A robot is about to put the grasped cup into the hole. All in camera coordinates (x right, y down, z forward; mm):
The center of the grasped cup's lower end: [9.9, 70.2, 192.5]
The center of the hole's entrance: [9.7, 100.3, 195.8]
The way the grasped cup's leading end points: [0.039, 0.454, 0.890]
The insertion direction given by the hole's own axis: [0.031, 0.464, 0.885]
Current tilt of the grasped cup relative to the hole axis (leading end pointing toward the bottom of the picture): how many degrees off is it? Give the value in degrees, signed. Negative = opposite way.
-1
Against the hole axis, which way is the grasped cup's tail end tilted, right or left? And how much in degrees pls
0°
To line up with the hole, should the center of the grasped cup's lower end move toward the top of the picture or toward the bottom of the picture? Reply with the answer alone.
down
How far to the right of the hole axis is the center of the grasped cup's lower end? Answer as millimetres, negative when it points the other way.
0.7
